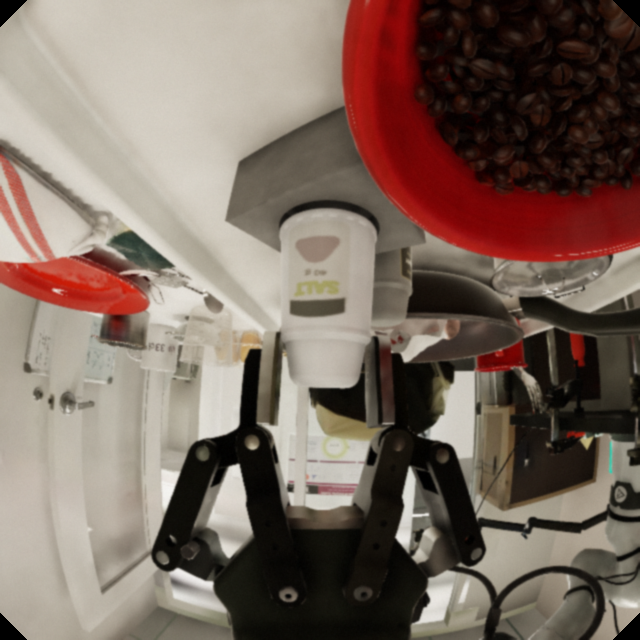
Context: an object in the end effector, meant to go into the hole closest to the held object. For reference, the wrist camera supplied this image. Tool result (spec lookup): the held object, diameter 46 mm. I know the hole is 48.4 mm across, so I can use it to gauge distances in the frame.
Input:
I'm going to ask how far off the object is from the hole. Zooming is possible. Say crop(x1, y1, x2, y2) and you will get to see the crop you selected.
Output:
crop(270, 150, 550, 430)
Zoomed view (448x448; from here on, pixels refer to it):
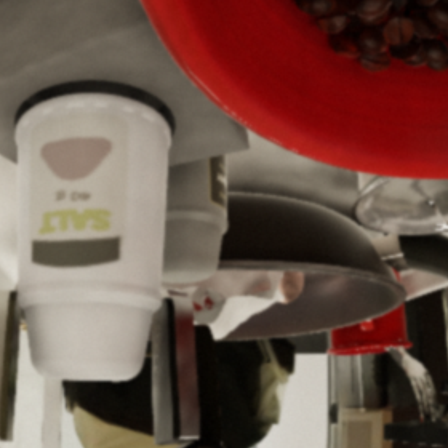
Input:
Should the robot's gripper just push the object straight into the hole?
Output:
Yes. It's lined up and straight, so push it straight in.
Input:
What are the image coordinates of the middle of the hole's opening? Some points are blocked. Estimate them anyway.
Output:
x=94, y=128
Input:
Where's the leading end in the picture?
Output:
x=93, y=135
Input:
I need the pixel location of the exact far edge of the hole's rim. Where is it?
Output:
x=93, y=164
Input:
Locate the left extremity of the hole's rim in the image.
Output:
x=15, y=127
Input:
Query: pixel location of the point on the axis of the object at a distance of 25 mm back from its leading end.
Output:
x=91, y=213
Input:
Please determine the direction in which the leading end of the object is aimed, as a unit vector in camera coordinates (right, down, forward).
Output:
[0.03, -0.97, 0.23]
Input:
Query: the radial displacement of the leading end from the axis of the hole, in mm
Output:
0.5
